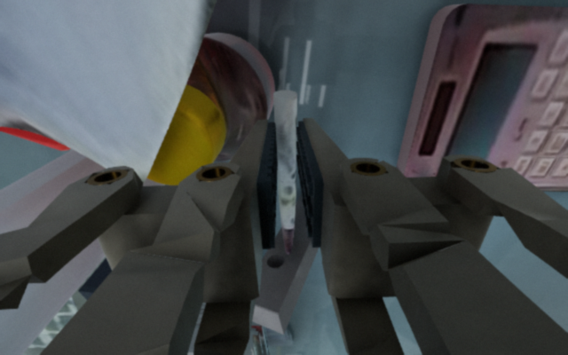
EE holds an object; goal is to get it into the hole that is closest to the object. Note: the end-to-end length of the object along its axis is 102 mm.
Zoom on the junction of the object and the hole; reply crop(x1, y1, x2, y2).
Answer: crop(240, 190, 340, 290)
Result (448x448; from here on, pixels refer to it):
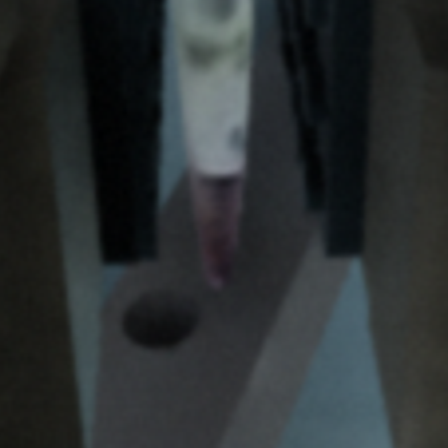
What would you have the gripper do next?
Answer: Tilt the object's back end 5° left and 8° to the far side, pivoting on its leading end. Shift the object 9.1 mm left. Then slide it straight in.
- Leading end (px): (218, 277)
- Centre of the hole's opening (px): (161, 317)
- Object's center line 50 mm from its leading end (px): (213, 21)
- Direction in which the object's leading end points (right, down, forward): [0.02, 0.78, 0.63]
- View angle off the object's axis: 34°
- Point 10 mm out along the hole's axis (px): (149, 269)
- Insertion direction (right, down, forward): [0.14, 0.84, 0.53]
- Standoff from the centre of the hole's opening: 3.5 mm
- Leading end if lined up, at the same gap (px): (157, 301)
